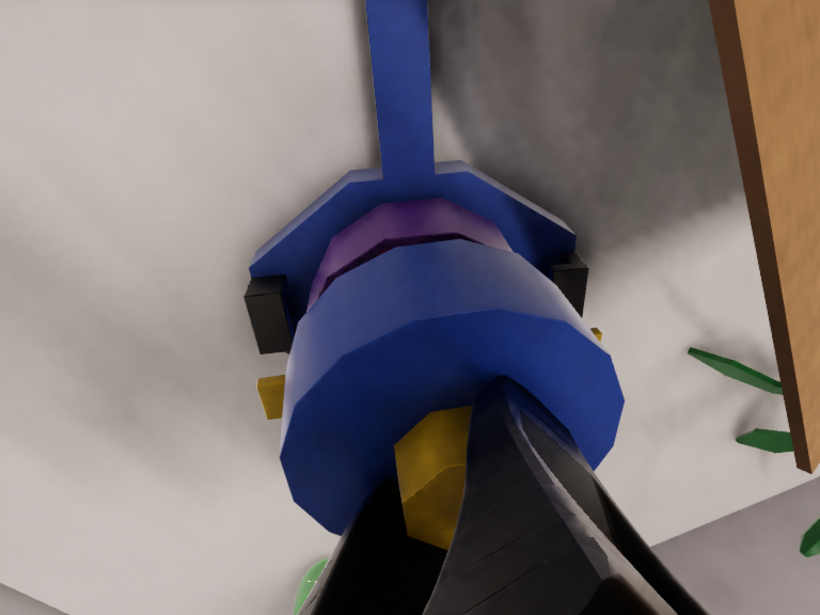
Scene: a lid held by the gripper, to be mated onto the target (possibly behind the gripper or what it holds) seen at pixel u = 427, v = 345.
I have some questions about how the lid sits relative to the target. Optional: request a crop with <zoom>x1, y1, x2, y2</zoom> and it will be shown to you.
<zoom>190, 40, 670, 520</zoom>
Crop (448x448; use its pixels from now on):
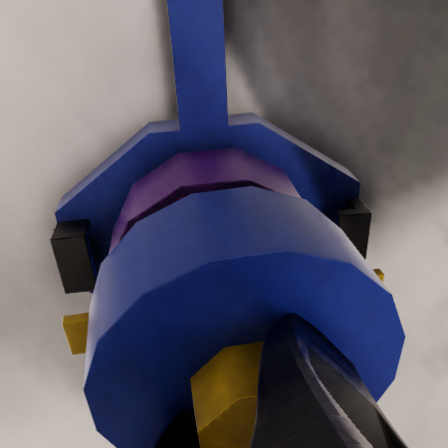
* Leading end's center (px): [227, 306]
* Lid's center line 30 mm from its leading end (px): [254, 397]
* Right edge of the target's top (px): [333, 263]
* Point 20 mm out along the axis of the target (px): [230, 333]
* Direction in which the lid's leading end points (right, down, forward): [-0.15, -0.55, 0.82]
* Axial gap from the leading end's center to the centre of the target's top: 6 mm
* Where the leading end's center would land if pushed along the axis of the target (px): [224, 292]
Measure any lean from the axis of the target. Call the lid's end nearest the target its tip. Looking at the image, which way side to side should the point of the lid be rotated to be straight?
Right
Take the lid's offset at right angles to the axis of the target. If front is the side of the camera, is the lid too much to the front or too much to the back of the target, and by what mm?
Too much to the back, 3 mm.
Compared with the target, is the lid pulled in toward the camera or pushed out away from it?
Pushed out
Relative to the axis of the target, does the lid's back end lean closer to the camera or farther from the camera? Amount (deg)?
Farther, 3 degrees
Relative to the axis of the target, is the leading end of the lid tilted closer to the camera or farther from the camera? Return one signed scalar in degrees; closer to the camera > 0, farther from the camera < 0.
3
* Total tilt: 5 degrees
